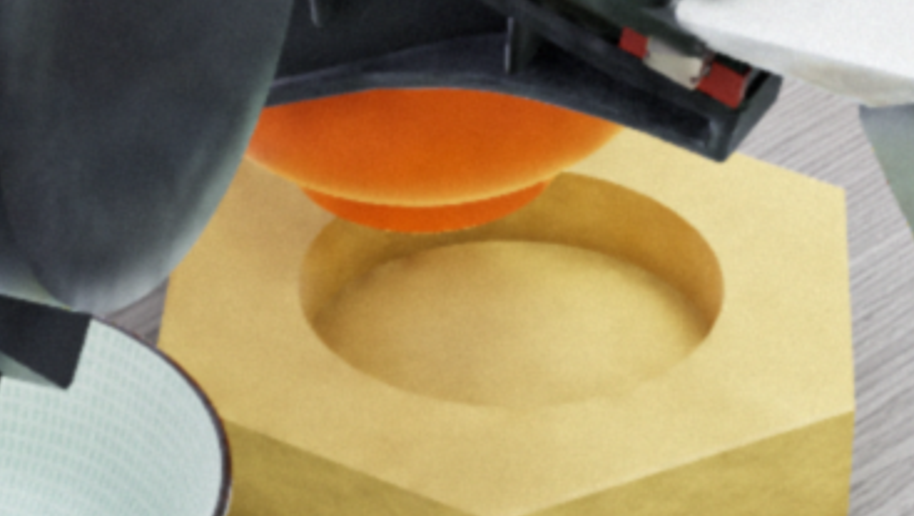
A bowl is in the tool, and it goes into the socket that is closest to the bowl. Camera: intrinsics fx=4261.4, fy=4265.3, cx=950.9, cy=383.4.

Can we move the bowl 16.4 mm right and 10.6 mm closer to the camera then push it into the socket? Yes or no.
Yes. It's already straight, so go ahead.
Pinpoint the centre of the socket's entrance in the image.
(512, 282)
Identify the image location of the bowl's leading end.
(425, 157)
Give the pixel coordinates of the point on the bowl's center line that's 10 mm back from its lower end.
(423, 113)
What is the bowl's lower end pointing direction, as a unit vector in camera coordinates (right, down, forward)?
[-0.04, 0.79, 0.61]
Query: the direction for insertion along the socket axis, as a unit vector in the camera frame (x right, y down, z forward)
[-0.07, 0.81, 0.58]
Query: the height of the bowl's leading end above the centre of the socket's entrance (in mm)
21.2 mm
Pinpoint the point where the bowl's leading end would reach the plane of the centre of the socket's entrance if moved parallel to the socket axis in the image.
(425, 250)
